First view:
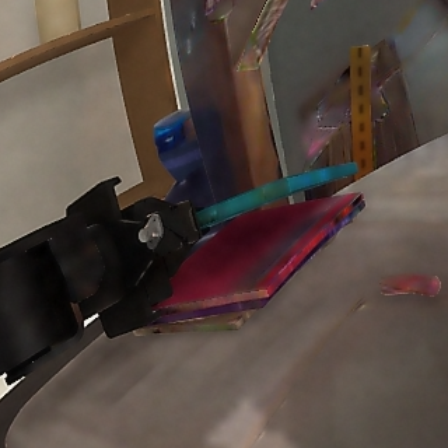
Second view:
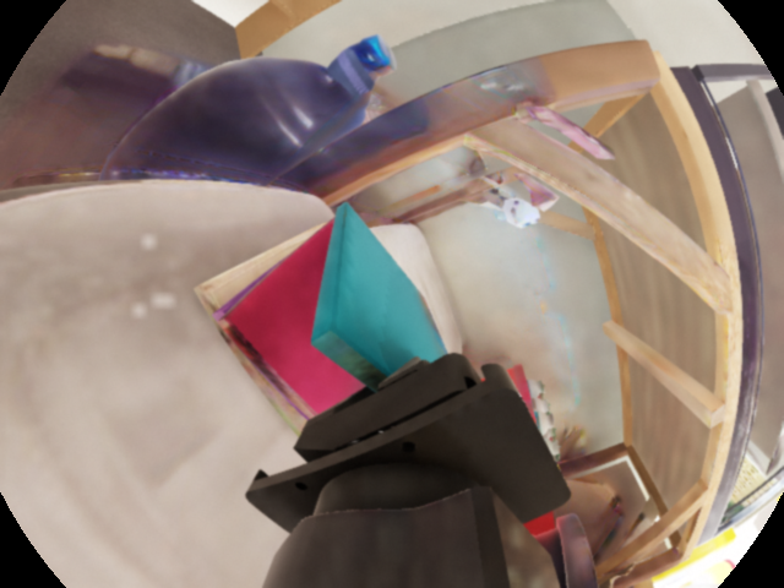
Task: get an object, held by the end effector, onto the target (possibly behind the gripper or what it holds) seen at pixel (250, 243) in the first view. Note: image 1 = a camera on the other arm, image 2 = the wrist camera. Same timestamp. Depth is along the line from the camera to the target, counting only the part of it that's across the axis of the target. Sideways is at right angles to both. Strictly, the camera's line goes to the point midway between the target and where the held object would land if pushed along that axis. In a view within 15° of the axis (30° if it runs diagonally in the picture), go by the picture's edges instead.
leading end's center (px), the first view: [246, 211]
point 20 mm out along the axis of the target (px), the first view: [245, 223]
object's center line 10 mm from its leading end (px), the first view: [243, 201]
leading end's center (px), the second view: [392, 313]
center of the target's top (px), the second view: [353, 314]
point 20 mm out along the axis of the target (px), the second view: [374, 307]
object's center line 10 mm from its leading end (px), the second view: [402, 307]
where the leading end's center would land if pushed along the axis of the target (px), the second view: [357, 325]
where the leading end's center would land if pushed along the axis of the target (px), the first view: [255, 244]
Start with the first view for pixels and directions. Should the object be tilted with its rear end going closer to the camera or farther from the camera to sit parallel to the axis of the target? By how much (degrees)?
closer, 15°
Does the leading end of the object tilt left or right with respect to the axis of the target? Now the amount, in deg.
right, 1°
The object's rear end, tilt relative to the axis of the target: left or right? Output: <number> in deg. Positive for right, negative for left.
-1
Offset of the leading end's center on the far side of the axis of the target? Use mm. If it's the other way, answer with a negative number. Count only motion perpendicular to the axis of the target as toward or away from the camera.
-8.3
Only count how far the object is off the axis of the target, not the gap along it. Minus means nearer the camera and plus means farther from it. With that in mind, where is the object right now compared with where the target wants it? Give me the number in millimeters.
-8.3 mm
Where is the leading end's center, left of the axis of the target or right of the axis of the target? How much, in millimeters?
right, 3.9 mm
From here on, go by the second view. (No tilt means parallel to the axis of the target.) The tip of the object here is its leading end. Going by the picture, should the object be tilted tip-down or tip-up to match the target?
tip-up
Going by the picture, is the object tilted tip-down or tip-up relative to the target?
tip-down
